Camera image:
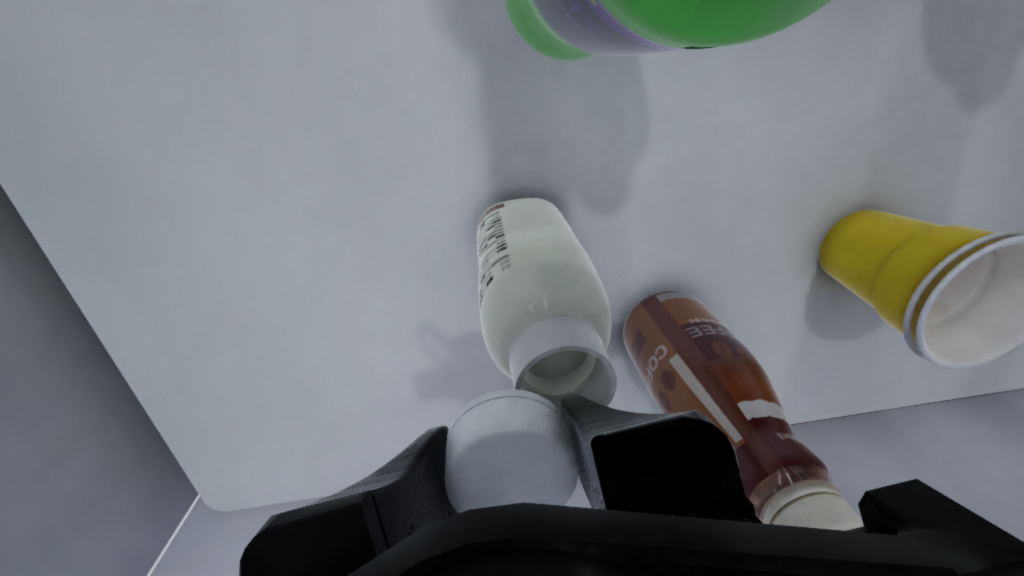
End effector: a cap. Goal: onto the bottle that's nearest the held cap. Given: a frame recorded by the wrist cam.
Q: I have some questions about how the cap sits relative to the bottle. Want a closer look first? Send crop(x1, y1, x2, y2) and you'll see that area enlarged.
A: crop(270, 186, 660, 576)
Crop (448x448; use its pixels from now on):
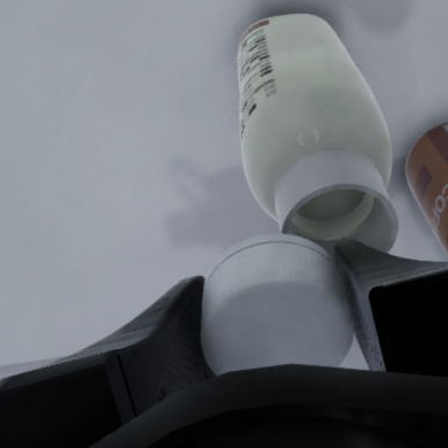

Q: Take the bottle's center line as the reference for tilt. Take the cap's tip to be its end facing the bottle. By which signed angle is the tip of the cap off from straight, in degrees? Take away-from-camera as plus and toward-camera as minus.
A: +5.6°

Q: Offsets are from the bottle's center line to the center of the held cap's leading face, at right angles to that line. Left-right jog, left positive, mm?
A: -21 mm

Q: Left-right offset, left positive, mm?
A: 21 mm

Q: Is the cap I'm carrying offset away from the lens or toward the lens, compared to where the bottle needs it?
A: It's offset away from the lens.

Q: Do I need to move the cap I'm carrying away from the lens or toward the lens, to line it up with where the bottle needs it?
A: I need to move it toward the lens.
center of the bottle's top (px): (340, 233)
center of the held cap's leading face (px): (273, 293)
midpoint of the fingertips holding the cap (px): (276, 294)
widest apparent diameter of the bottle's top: 119 px
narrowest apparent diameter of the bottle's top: 93 px
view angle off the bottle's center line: 40.7°
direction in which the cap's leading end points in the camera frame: [-0.07, -0.35, 0.93]
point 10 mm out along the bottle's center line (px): (347, 257)
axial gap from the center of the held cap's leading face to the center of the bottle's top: 0.7 cm
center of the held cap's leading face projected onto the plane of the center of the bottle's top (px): (271, 275)
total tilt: 5.6°
